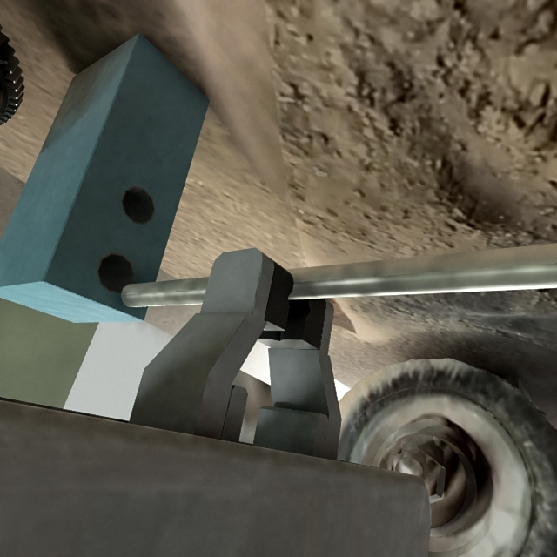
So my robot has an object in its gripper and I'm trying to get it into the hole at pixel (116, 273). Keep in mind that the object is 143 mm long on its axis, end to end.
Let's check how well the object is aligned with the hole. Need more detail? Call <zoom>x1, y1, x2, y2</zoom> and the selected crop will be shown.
<zoom>60, 250, 180, 370</zoom>
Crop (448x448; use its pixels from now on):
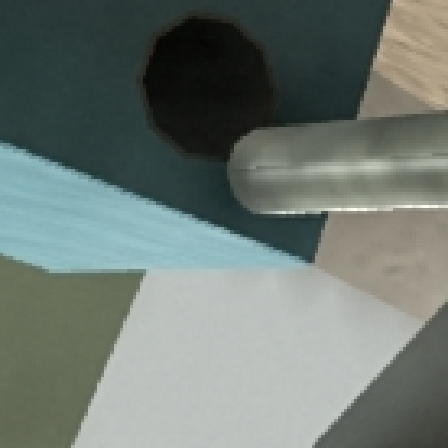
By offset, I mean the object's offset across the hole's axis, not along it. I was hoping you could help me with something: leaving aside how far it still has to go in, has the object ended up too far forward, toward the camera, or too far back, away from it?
back
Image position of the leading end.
[265, 171]
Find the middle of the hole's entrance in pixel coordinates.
[209, 86]
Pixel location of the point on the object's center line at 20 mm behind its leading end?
[392, 162]
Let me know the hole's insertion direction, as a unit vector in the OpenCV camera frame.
[-0.79, 0.07, 0.60]
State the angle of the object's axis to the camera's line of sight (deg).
35°
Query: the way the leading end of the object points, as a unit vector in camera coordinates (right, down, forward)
[-0.81, 0.07, 0.59]
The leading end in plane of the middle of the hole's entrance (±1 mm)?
Yes
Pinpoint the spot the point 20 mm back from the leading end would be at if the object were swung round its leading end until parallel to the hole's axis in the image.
[389, 162]
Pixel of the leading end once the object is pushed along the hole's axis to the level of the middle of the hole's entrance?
[261, 171]
